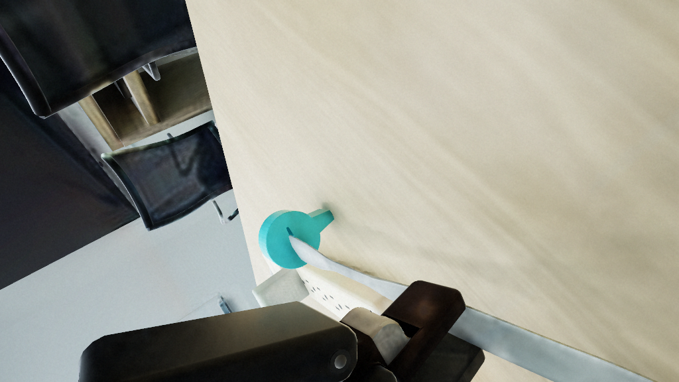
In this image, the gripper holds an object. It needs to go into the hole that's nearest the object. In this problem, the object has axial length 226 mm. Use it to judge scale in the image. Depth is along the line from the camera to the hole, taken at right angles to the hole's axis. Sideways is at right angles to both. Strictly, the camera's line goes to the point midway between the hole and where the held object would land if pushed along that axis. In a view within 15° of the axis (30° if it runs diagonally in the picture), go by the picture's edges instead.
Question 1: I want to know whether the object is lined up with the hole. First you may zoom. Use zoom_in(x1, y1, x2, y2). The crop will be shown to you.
zoom_in(260, 190, 360, 290)
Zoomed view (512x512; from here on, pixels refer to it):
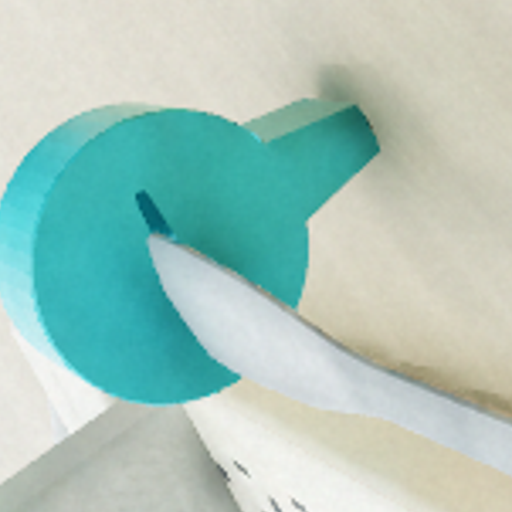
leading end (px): (169, 288)
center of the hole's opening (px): (176, 257)
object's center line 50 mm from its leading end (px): (330, 357)
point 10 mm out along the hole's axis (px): (200, 265)
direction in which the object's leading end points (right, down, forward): [-0.51, -0.03, 0.86]
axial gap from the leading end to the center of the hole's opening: 3.0 mm
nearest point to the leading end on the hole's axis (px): (183, 259)
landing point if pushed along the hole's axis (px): (162, 285)
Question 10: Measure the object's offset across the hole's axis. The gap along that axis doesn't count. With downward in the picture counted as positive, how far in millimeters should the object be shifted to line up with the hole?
-4.6 mm
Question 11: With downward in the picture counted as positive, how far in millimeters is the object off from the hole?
+4.6 mm
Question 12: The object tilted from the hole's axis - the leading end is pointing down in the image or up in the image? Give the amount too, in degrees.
up, 1°
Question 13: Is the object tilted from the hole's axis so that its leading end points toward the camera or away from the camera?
toward
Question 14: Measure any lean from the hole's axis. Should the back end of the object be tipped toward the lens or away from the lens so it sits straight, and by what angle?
Toward the lens, 4°
